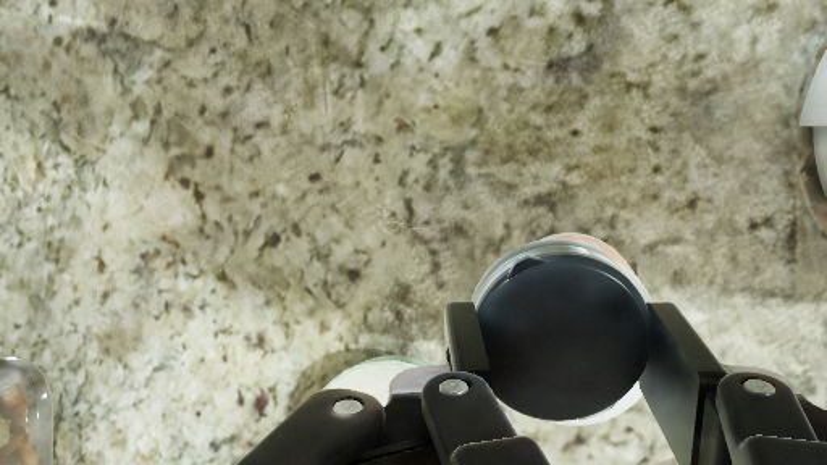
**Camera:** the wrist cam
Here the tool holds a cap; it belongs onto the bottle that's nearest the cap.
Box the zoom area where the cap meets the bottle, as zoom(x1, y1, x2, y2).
zoom(350, 95, 720, 465)
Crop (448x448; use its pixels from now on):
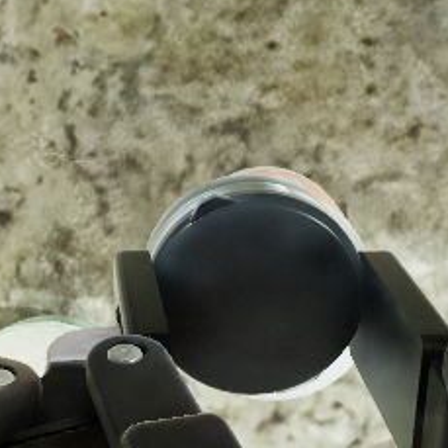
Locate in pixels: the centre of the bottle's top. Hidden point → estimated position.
[266, 319]
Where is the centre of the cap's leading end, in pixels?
[244, 270]
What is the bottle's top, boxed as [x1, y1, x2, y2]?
[190, 245, 344, 393]
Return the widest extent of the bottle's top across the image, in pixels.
156
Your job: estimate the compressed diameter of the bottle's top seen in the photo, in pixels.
147
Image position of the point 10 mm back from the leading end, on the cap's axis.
[253, 291]
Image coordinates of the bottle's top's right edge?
[346, 324]
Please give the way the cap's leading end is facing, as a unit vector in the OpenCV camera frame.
[0.03, -0.27, 0.96]
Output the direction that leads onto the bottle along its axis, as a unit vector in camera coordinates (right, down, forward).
[0.21, -0.07, 0.97]
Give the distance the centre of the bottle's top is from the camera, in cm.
18.7 cm
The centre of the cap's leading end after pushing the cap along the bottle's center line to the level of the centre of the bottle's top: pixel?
[245, 261]
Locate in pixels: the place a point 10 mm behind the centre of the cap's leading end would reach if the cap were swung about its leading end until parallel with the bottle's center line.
[243, 281]
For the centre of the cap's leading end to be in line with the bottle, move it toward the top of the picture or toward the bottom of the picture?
down
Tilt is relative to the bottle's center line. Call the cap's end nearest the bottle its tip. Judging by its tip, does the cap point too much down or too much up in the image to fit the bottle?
up
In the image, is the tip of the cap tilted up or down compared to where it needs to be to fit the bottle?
up
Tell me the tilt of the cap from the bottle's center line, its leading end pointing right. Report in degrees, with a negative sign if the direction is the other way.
-10
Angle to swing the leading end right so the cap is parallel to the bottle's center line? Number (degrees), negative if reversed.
10
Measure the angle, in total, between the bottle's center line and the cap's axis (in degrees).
16
